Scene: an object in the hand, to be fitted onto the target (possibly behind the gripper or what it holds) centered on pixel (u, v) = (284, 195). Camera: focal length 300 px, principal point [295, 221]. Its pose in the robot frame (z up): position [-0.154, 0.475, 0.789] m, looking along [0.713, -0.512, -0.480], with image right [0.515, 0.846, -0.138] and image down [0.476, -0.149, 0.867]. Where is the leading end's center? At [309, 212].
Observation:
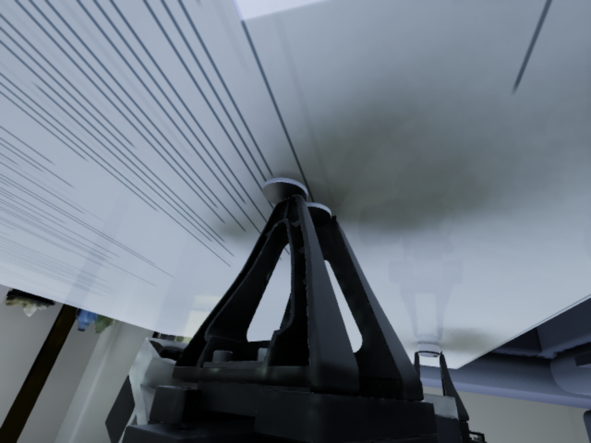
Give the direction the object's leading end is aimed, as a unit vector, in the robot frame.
[-0.05, -0.09, -0.99]

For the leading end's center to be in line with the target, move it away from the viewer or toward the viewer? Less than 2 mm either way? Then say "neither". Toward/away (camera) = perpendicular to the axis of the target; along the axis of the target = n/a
toward

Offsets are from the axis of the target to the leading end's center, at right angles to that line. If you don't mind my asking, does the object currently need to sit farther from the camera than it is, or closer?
closer

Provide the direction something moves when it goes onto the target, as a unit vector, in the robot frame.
[0.00, 0.00, -1.00]

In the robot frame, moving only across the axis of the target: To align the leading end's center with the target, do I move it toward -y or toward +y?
-y

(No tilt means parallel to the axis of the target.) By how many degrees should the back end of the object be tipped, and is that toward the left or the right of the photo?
5.9°, toward the left.

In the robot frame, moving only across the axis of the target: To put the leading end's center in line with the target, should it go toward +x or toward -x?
-x

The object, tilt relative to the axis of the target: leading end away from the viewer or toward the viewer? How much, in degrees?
1.1° away
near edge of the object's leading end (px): [312, 200]
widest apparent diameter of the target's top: 46 px
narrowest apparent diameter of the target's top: 25 px
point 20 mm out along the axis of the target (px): [277, 236]

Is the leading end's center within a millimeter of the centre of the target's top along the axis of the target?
yes
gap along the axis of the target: 0.9 mm
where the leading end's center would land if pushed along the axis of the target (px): [309, 210]
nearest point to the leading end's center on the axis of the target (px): [284, 197]
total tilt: 6.0°
